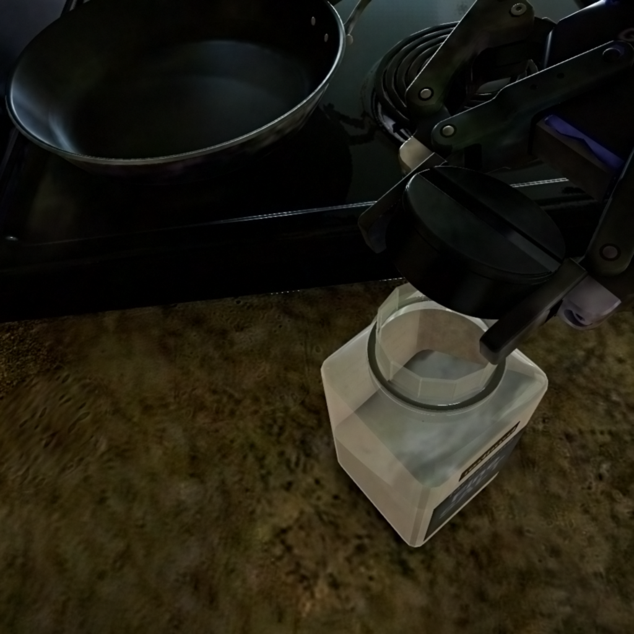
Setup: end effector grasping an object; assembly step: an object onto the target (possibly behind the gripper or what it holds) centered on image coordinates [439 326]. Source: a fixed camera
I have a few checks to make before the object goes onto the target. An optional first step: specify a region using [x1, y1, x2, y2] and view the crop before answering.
[314, 170, 634, 490]
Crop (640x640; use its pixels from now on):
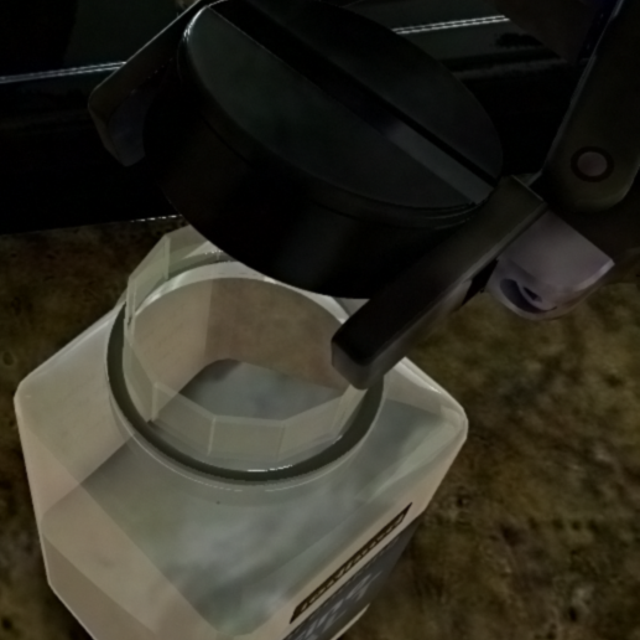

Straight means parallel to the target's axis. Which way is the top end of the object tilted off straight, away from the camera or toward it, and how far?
Away from the camera, 14 degrees

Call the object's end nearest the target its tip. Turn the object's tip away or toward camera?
away

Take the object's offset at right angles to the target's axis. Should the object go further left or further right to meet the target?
left

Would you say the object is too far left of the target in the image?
No

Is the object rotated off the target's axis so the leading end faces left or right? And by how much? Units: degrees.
18 deg left

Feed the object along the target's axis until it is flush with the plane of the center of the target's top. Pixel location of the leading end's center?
(273, 272)

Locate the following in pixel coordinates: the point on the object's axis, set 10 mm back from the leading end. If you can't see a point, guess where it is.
(319, 135)

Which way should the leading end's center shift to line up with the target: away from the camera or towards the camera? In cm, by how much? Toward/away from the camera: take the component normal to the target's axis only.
1.02 cm towards

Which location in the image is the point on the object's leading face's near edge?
(287, 286)

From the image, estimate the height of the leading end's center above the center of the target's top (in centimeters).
2.80

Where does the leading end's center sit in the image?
(291, 179)
